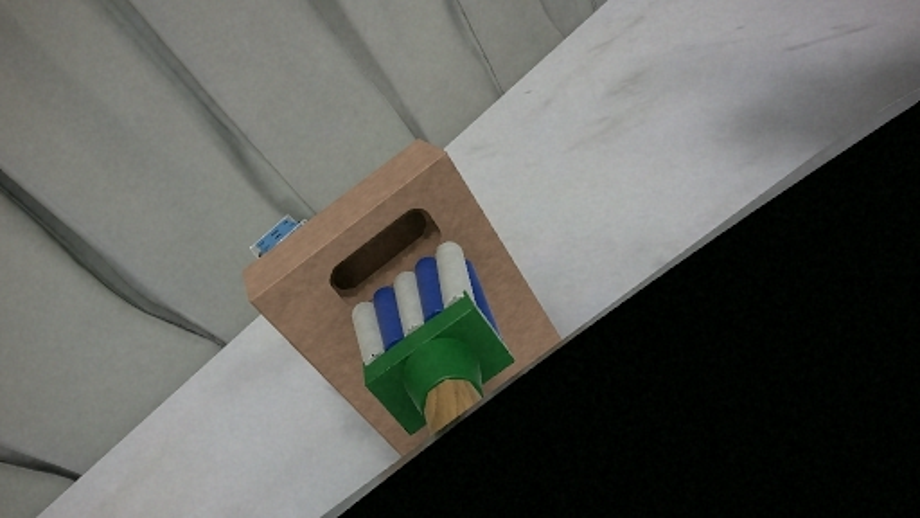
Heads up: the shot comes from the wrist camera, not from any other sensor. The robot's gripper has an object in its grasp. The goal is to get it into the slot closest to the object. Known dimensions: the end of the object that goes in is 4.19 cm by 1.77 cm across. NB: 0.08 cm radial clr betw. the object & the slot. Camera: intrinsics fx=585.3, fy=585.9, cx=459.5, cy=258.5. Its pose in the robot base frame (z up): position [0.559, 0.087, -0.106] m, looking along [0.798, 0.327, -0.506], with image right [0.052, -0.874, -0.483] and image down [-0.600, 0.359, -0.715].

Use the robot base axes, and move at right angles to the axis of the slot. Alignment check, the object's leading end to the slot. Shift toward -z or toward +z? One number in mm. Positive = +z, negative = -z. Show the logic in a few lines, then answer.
Move to the right ≈ -0.8 mm, along [0.43, -0.73, -0.53]
Move toward the bottom of the picture ≈ -2.5 mm, along [-0.27, 0.45, -0.85]
z: -0.8 × -0.53 + -2.5 × -0.85 = 2.5 mm
Answer: 2.5

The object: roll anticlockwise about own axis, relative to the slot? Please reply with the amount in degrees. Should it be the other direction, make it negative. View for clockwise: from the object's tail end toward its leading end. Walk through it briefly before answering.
Across its leading end, its midline runs from (361, 328) to (465, 254)
Matched to the slot, that would run from (360, 327) to (466, 255)
So it's rolled about 1° anticlockwise
Answer: 1

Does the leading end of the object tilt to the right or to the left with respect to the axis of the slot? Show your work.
Leading end at (413, 291)
50 mm back along its center line: (439, 366)
If it were straight, that would be at (478, 367)
The difference has a component of 38.1 px to the left
At about 3.78 px/mm, that's 38.1 / 3.78 = 10.1 mm
Its tail end leans asin(10.1 / 50) = 12° that way, so its leading end points to the right
Answer: Right

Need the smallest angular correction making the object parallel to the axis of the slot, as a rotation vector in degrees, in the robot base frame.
[4, -7, 9]

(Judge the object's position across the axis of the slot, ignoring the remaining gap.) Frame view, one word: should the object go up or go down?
up

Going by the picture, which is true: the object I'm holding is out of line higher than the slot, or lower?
lower

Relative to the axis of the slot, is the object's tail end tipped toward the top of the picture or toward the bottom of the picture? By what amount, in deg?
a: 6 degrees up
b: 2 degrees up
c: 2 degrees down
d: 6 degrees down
b

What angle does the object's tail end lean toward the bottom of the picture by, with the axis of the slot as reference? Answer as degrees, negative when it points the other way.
-2

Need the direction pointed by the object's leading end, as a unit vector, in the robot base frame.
[0.92, 0.37, -0.14]

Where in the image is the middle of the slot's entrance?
(386, 257)

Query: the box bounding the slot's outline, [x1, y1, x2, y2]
[330, 208, 440, 305]

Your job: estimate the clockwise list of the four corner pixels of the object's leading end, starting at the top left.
(346, 311), (452, 235), (478, 272), (375, 345)

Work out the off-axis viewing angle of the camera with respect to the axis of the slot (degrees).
26 degrees

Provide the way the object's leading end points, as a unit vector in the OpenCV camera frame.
[-0.20, -0.32, 0.93]

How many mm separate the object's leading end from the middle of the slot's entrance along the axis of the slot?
26.4 mm

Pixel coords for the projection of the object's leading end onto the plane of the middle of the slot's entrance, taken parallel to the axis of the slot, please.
(389, 263)
